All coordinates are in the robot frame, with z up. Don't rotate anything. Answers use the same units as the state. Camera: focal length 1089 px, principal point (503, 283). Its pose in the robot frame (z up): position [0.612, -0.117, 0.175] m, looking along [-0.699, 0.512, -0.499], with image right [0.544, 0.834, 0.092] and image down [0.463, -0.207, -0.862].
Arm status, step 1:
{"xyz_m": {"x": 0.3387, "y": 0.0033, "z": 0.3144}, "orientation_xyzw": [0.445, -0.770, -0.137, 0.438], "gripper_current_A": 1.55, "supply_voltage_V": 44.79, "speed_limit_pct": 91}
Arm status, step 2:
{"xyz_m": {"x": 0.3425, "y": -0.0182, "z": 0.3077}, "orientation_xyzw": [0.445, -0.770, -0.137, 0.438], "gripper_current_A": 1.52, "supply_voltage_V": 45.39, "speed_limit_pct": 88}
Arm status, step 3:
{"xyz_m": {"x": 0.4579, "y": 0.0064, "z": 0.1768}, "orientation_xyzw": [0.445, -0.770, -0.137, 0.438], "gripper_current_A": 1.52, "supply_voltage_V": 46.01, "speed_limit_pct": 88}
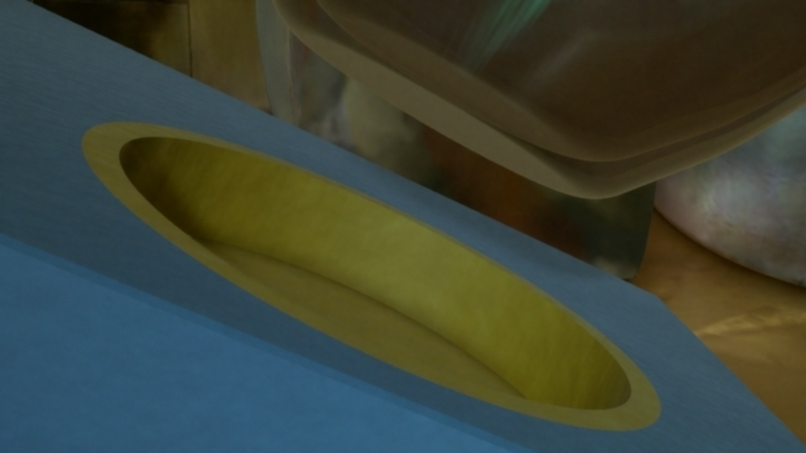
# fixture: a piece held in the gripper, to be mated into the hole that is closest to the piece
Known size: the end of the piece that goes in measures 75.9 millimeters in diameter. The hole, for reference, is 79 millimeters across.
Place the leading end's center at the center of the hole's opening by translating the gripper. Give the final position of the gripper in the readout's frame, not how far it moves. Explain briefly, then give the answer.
Now at {"x": 0.4579, "y": 0.0064, "z": 0.1768}
Move by {"x": 0.0014, "y": -0.0074, "z": -0.0211}
x: 0.4579 + 0.0014 = 0.4593
y: 0.0064 - 0.0074 = -0.0010
z: 0.1768 - 0.0211 = 0.1557
Answer: {"x": 0.4593, "y": -0.0010, "z": 0.1557}
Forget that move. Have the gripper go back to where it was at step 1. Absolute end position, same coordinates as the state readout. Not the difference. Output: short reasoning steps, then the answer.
Now at {"x": 0.4579, "y": 0.0064, "z": 0.1768}
Move by {"x": -0.1192, "y": -0.0031, "z": 0.1376}
x: 0.4579 - 0.1192 = 0.3387
y: 0.0064 - 0.0031 = 0.0033
z: 0.1768 + 0.1376 = 0.3144
Answer: {"x": 0.3387, "y": 0.0033, "z": 0.3144}
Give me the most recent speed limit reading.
88%
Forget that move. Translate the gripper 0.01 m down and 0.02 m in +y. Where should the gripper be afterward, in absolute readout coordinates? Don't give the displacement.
{"x": 0.4579, "y": 0.0264, "z": 0.1668}
